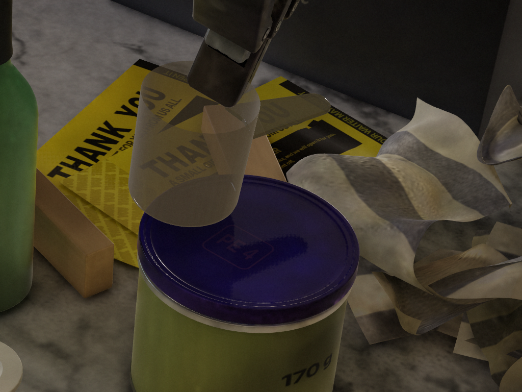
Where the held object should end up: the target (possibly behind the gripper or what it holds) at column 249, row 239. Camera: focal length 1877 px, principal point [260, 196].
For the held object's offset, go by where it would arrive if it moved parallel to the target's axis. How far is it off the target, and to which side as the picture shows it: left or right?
28 mm to the left
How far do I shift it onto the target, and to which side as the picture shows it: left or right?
28 mm to the right
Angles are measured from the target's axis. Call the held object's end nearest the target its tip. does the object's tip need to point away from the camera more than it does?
no
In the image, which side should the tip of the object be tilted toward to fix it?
Right
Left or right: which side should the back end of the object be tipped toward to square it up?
Left
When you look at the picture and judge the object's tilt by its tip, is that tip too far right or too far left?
The tip is too far left.
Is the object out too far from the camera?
Yes
